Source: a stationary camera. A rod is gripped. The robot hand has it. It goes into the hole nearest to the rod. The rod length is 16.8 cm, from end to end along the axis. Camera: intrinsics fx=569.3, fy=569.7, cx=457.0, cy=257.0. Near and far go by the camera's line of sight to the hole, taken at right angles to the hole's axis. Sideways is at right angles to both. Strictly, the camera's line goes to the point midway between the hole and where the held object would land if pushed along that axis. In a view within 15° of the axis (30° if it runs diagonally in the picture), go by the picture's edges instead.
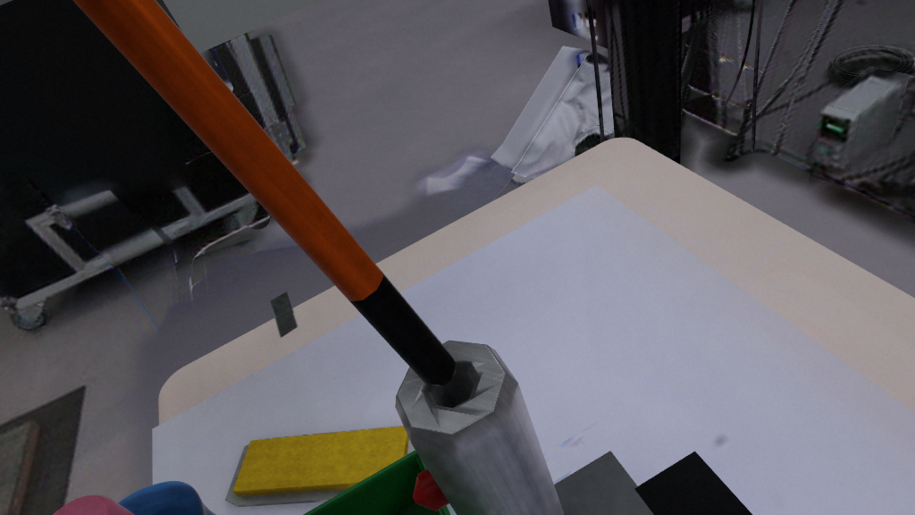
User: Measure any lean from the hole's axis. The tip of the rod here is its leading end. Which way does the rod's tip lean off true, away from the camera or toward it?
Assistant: Toward
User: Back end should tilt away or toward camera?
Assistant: toward
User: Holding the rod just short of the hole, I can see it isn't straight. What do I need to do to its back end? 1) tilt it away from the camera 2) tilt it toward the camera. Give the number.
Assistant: 2
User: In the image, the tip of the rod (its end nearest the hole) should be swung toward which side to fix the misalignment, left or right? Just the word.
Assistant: left
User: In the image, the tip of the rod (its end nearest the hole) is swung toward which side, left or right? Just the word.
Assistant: right
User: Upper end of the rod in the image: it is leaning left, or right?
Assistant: left
